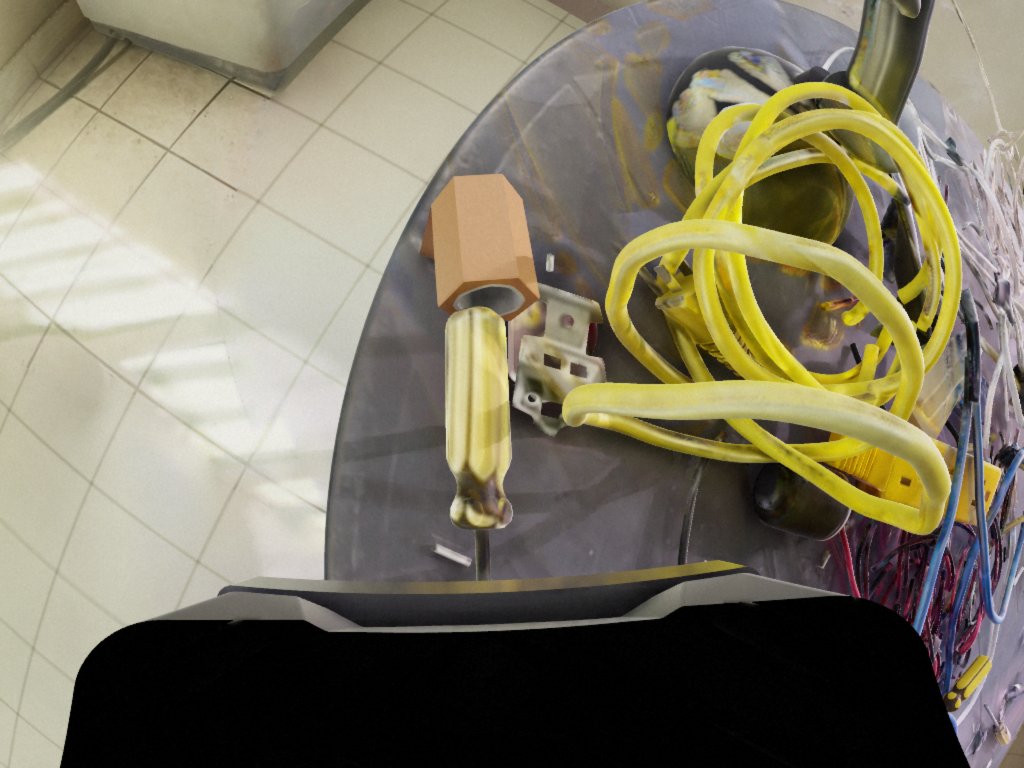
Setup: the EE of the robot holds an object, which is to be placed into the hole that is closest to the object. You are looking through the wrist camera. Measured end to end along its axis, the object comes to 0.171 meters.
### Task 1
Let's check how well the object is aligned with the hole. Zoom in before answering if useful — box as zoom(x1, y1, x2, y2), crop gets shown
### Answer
zoom(300, 260, 600, 560)
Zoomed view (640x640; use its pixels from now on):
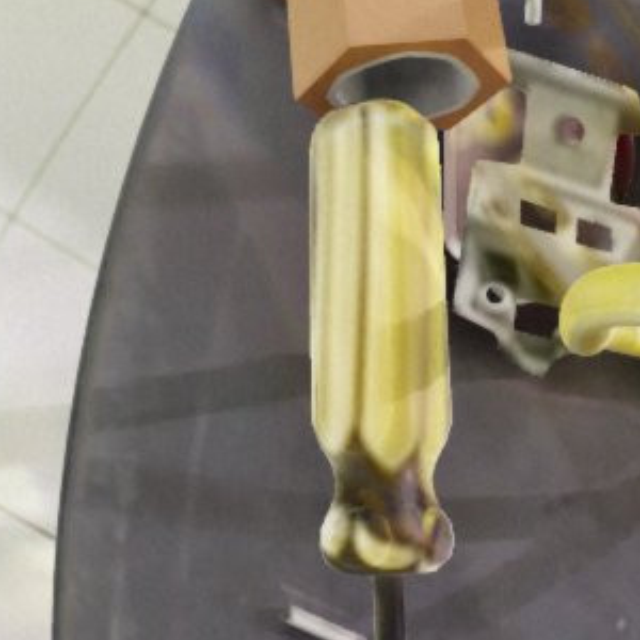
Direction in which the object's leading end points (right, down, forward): [-0.05, -0.95, 0.32]
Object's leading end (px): (373, 111)
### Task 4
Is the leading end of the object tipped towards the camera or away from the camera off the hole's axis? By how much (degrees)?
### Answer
Towards, 1°
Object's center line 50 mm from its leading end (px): (383, 459)
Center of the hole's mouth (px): (404, 91)
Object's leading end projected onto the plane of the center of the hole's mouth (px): (371, 94)
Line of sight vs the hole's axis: 61°
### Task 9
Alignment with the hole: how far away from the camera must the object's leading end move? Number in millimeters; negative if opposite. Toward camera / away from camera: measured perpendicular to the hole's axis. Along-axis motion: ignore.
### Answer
0.3
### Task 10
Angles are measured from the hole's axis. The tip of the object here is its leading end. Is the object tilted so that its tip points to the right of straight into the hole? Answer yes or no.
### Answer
yes
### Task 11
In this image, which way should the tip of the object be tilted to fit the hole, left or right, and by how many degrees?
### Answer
Left, 4 degrees
